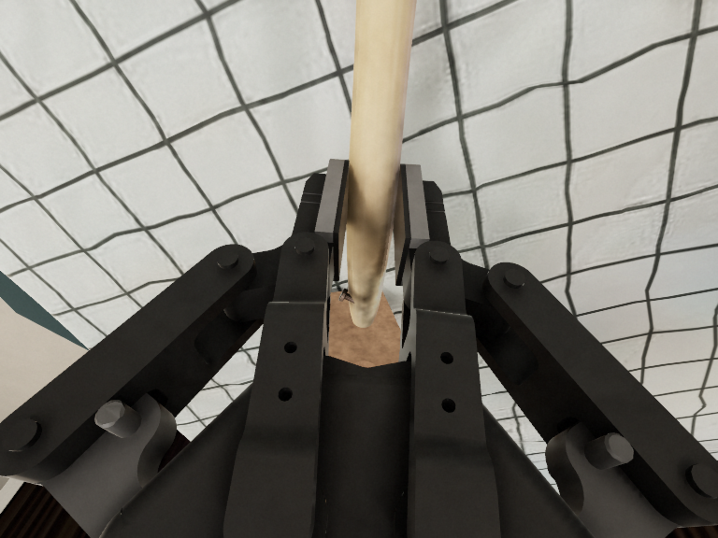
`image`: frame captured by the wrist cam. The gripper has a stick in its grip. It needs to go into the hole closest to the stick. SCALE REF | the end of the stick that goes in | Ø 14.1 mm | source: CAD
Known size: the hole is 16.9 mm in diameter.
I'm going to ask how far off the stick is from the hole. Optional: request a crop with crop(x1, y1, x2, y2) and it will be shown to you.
crop(260, 210, 490, 440)
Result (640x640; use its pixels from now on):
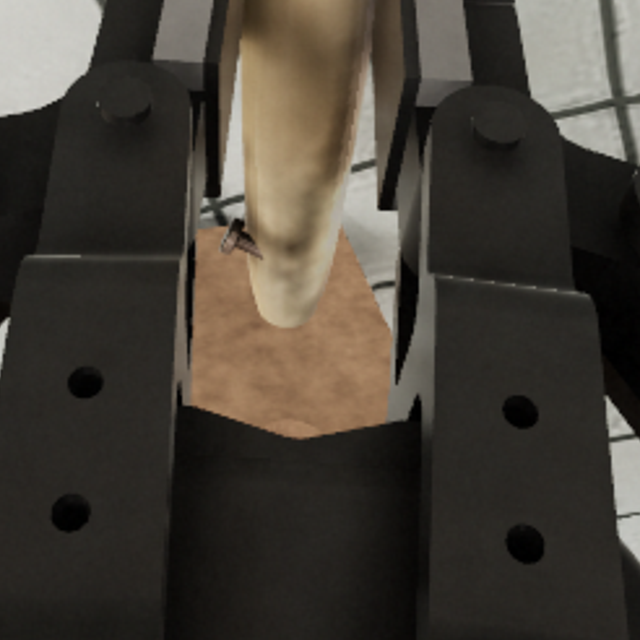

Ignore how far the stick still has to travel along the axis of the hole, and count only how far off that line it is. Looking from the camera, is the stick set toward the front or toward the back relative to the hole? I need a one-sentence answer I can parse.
It is set toward the back.

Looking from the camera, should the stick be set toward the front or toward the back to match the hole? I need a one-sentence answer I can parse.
It should be set toward the front.

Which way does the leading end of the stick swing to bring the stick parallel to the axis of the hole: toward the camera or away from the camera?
Toward

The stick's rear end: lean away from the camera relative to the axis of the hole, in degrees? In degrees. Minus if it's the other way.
-2.5

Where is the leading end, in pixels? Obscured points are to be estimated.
(286, 305)

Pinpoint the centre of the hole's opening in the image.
(289, 457)

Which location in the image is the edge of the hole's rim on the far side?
(292, 419)

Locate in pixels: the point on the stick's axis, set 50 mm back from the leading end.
(304, 62)

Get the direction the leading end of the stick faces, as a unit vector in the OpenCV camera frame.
[-0.04, 0.77, 0.64]

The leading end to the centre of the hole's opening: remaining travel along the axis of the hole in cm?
3.0 cm

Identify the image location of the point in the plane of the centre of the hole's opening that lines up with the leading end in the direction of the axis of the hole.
(275, 418)

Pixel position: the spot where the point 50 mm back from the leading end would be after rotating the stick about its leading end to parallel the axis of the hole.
(310, 54)

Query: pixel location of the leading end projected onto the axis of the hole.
(302, 344)
